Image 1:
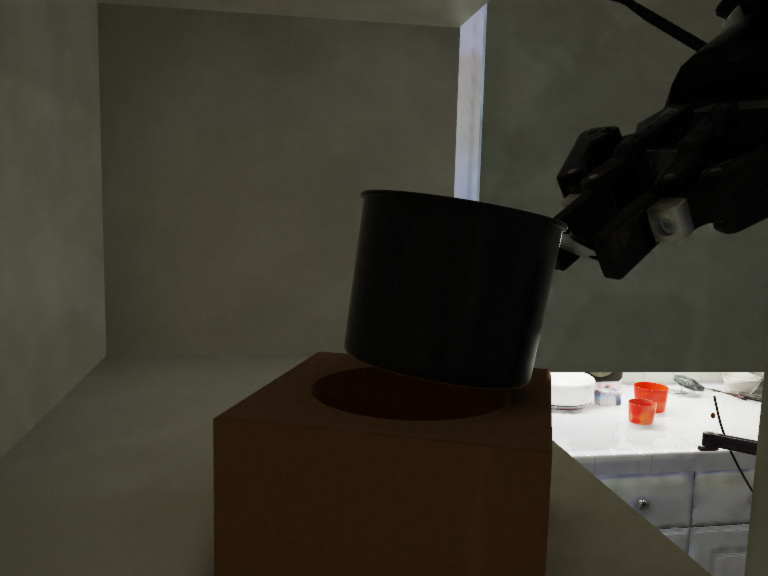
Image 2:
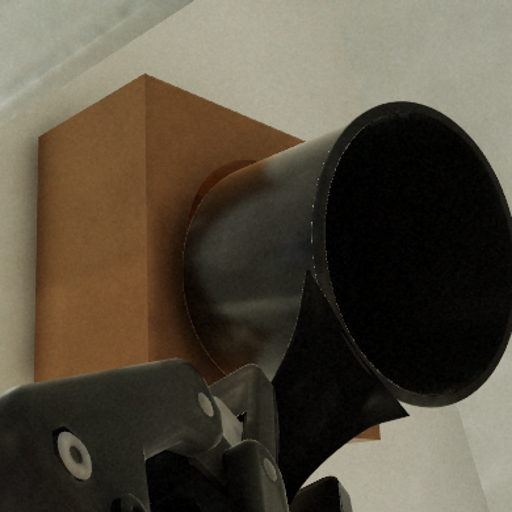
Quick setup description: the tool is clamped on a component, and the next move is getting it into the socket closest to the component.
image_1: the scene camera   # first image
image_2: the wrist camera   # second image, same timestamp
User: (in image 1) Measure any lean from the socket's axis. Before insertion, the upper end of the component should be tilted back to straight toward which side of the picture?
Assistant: Left

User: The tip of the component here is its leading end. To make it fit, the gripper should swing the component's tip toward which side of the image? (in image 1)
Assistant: Right

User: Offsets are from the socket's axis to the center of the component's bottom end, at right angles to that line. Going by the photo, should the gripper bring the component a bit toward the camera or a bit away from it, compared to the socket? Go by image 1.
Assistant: A bit toward the camera, 5.2 mm.

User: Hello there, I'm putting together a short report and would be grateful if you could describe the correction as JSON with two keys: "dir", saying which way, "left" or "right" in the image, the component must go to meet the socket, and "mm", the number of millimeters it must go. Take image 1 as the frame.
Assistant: {"dir": "left", "mm": 9.0}

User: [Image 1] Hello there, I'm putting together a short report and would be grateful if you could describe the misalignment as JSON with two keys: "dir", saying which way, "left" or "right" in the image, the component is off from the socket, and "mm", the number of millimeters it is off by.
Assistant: {"dir": "right", "mm": 9.0}

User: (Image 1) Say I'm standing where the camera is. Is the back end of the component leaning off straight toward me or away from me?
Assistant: Away

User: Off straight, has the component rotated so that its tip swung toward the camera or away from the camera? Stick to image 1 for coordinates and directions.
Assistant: Toward the camera

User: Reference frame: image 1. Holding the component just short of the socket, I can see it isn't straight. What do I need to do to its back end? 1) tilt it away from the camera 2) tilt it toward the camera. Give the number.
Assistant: 2
